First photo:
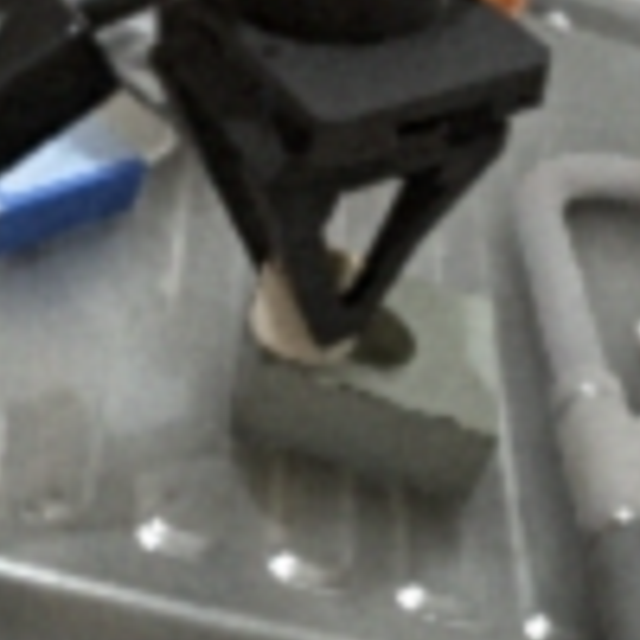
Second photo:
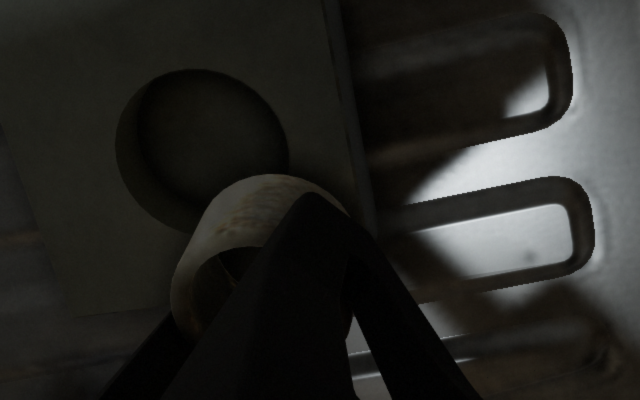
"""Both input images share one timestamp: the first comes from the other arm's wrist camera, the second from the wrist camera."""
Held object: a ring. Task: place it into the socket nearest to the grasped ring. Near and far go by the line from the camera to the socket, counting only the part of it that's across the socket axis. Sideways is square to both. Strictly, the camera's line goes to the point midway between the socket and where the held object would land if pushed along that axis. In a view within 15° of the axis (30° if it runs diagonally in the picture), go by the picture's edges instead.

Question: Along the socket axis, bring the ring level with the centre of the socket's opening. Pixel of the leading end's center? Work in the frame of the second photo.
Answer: (280, 240)
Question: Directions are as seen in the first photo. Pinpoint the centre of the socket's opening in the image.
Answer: (364, 330)
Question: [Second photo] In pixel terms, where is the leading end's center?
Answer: (279, 244)
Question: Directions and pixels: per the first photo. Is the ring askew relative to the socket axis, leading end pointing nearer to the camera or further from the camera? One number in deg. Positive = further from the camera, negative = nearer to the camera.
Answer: -1
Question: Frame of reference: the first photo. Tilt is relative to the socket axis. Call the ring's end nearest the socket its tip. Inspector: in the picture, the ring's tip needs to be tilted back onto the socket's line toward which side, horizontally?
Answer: Left
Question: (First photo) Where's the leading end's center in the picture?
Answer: (302, 330)
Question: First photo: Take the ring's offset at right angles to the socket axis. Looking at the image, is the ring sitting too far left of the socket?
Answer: Yes
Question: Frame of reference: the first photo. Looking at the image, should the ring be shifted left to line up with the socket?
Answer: No
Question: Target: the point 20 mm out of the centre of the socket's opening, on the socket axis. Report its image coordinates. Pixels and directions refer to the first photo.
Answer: (388, 275)
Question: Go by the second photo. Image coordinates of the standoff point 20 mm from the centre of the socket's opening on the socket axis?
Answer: (170, 198)
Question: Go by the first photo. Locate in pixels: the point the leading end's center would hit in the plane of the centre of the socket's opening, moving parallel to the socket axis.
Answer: (300, 334)
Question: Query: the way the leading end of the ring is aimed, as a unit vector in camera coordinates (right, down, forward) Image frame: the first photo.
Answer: [-0.24, 0.90, 0.36]
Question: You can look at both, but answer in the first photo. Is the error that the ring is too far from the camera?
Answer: No
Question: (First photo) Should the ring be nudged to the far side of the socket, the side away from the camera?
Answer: Yes
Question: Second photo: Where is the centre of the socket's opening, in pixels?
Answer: (201, 156)
